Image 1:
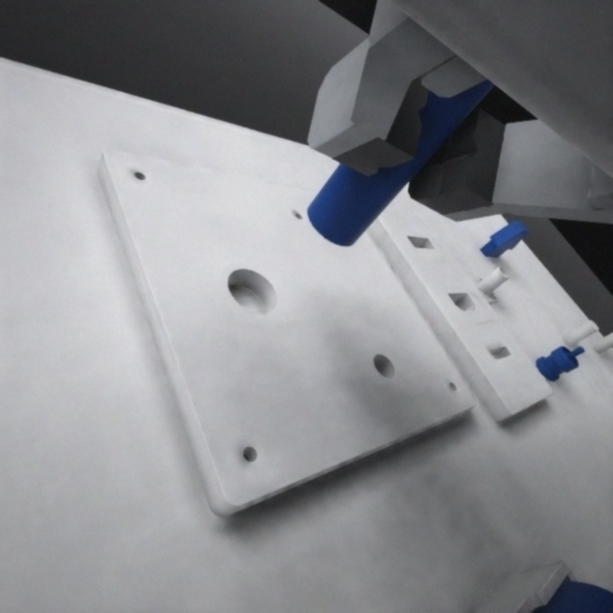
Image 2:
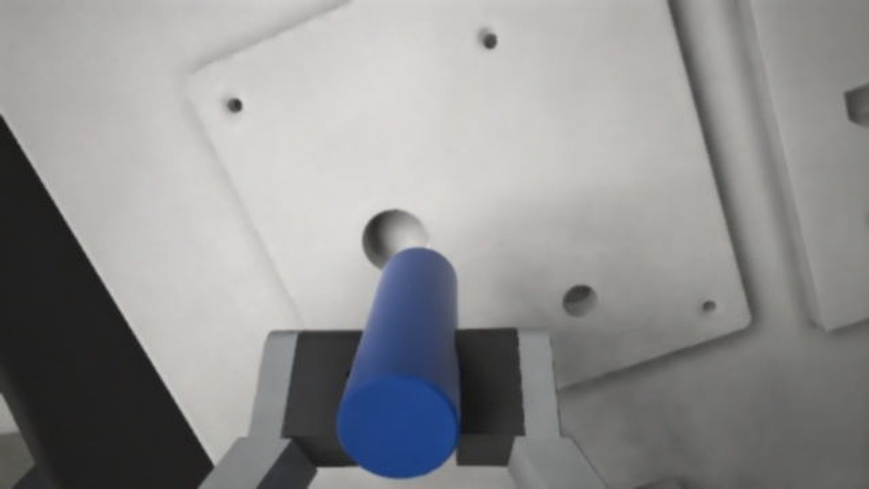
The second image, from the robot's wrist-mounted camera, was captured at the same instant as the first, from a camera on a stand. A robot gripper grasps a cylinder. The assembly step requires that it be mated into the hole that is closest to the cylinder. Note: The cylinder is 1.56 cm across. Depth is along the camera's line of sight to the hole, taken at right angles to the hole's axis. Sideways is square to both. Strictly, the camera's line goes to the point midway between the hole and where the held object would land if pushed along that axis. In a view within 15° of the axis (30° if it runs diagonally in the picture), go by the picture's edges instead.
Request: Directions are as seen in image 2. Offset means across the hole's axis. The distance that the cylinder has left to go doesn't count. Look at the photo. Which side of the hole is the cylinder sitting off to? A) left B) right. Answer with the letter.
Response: B
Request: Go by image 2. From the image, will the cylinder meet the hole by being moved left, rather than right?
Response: Yes
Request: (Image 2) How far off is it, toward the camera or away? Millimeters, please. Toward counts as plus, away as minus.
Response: +2.7 mm
